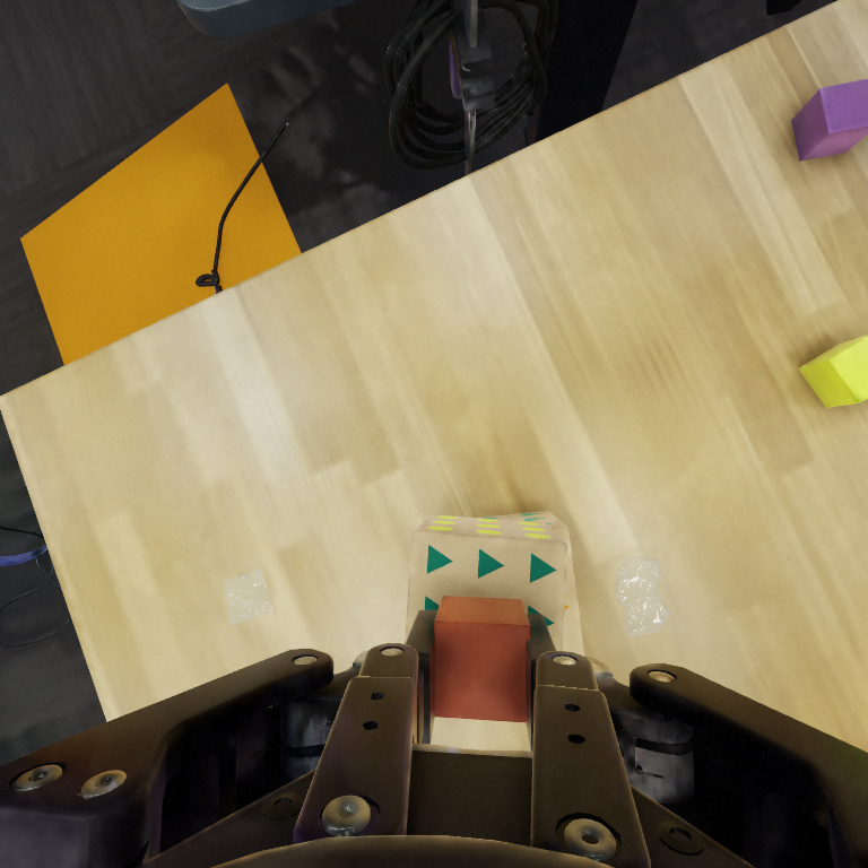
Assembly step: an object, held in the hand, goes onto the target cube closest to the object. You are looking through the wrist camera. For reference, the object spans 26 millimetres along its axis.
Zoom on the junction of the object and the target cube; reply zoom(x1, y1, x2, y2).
zoom(320, 450, 660, 790)
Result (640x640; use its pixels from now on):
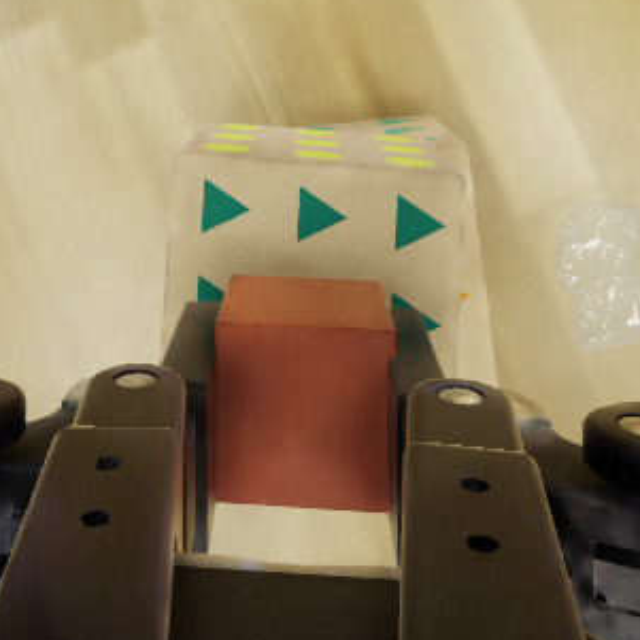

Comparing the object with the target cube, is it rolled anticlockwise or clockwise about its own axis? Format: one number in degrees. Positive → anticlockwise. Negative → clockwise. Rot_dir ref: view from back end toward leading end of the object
3

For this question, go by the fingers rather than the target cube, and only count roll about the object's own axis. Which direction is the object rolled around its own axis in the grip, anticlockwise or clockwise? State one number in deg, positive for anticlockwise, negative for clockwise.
0

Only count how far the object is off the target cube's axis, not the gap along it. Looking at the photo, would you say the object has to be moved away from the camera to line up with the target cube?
No

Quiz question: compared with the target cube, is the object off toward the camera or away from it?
Away from it

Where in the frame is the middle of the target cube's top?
(309, 313)

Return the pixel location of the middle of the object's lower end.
(303, 352)

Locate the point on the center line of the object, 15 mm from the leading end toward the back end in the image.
(303, 387)

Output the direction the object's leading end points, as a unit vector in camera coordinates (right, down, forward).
[0.10, 0.05, 0.99]

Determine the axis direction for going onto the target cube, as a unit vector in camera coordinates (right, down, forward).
[0.10, 0.05, 0.99]

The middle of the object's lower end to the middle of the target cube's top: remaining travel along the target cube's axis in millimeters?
12.7 mm

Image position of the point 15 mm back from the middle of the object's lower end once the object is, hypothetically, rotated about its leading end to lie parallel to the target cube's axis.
(302, 388)

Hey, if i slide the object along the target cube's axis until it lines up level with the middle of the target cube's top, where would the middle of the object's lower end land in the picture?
(304, 327)
